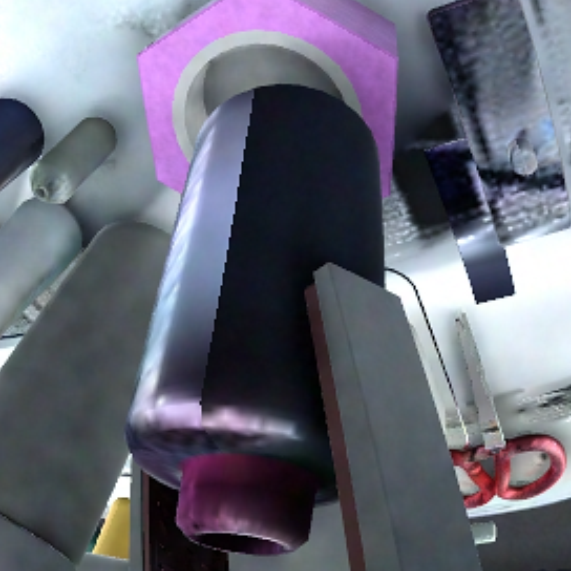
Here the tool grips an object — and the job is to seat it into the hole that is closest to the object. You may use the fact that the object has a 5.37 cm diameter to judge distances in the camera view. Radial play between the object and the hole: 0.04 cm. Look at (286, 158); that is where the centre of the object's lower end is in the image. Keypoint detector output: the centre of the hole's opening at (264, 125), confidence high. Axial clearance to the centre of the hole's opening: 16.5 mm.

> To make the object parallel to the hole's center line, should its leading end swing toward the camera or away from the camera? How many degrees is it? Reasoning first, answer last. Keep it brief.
Leading end at (286, 158)
50 mm back along its center line: (273, 291)
If it were straight, that would be at (247, 268)
The difference has a component of 13.3 px away from the camera
At about 3.28 px/mm, that's 13.3 / 3.28 = 4.1 mm
Its back end leans asin(4.1 / 50) = 5° that way, so its leading end points toward the camera
Final answer: away, 5 deg

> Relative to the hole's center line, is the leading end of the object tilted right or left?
left

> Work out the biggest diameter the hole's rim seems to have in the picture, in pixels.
169 px

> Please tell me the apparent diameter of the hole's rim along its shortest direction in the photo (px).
149 px

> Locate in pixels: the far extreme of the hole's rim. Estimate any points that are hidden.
(239, 190)

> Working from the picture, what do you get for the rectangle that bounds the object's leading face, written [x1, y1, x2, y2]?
[201, 81, 373, 222]

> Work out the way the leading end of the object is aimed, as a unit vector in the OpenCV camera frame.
[0.14, -0.62, 0.77]

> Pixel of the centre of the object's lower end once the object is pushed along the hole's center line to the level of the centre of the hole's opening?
(295, 133)
